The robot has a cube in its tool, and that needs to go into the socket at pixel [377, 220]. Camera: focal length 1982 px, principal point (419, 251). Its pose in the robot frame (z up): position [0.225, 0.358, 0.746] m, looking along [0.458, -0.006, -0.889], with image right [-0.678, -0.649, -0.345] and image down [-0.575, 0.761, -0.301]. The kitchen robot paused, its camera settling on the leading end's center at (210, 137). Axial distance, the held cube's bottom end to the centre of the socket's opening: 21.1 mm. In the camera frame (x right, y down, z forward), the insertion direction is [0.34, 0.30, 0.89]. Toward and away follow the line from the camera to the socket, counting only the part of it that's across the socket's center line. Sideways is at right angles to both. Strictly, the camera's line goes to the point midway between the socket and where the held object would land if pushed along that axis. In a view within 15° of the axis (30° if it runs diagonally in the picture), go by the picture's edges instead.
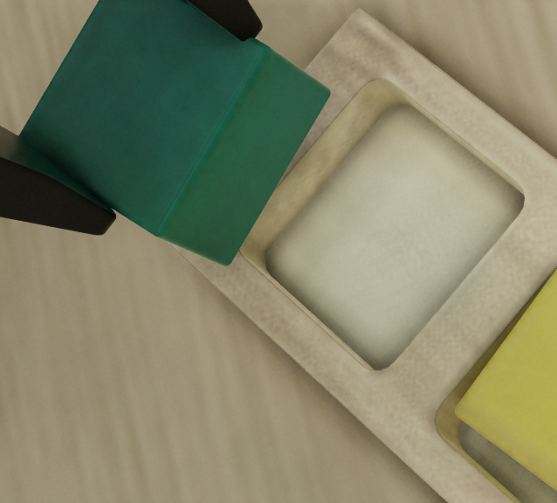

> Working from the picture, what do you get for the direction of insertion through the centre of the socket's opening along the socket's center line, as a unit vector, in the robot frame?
[0.00, 0.00, -1.00]
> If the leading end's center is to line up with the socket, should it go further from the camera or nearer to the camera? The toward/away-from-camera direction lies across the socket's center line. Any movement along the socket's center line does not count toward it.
nearer
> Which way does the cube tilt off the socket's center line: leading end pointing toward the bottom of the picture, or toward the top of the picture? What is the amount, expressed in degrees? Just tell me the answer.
up, 5 degrees
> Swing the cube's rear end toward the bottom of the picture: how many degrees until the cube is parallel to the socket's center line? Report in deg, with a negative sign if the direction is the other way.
-5
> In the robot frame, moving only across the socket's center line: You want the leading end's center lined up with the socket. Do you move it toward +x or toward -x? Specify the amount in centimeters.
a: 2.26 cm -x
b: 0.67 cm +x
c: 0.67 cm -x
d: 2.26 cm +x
a
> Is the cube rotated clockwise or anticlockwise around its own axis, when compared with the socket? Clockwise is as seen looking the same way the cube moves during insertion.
anticlockwise
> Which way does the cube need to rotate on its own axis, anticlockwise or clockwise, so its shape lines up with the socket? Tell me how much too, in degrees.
clockwise, 8 degrees
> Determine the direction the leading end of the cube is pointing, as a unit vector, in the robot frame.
[0.06, -0.08, -0.99]
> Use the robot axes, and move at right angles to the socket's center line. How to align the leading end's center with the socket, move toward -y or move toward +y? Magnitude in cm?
-y, 0.75 cm
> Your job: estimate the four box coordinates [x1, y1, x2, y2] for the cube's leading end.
[90, 10, 335, 270]
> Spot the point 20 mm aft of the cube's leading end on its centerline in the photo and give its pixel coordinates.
(152, 104)
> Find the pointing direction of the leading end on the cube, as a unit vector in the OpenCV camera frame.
[0.36, 0.20, 0.91]
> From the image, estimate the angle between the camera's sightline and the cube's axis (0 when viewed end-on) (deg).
31 degrees
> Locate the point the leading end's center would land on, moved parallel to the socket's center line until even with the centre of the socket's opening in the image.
(263, 180)
